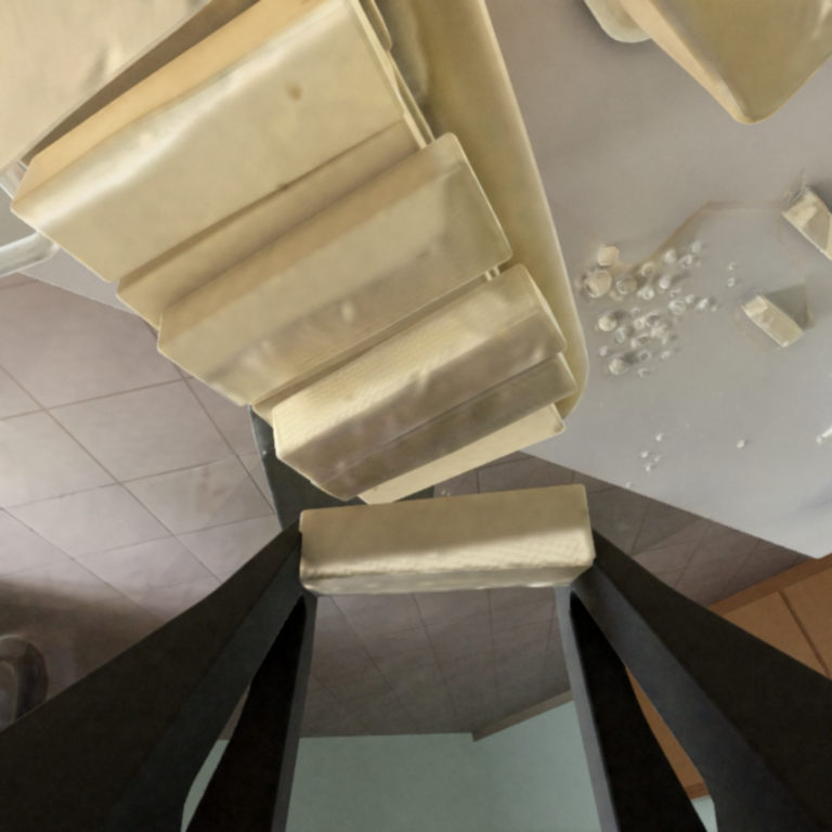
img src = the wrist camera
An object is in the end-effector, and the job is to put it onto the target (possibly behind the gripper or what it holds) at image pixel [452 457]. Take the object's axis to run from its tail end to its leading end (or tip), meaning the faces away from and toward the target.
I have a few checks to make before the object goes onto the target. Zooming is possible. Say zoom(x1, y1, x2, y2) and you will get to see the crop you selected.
zoom(160, 320, 650, 810)
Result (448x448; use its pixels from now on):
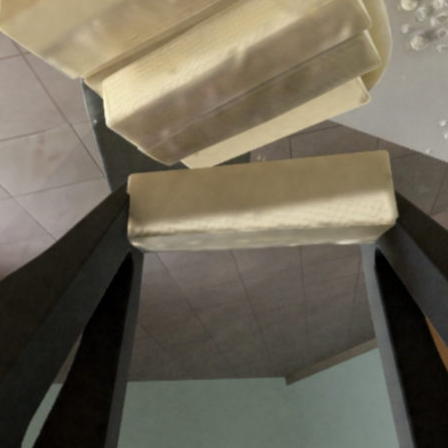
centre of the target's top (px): (267, 125)
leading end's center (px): (251, 176)
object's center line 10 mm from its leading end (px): (252, 226)
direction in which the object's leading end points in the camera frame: [-0.01, -0.89, 0.46]
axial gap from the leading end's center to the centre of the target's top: 19 mm
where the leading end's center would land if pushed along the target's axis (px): (234, 101)
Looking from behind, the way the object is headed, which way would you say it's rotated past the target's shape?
Clockwise.
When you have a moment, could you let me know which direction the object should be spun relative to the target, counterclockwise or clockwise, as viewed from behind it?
Counterclockwise
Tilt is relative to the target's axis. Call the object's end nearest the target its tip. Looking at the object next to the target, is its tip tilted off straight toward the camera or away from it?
Its tip is tilted off toward the camera.
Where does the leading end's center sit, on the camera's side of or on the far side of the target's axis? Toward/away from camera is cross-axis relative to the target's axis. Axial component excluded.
camera's side
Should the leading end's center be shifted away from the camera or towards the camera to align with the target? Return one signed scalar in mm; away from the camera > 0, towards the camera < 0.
+12
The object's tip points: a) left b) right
b
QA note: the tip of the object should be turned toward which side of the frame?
Left
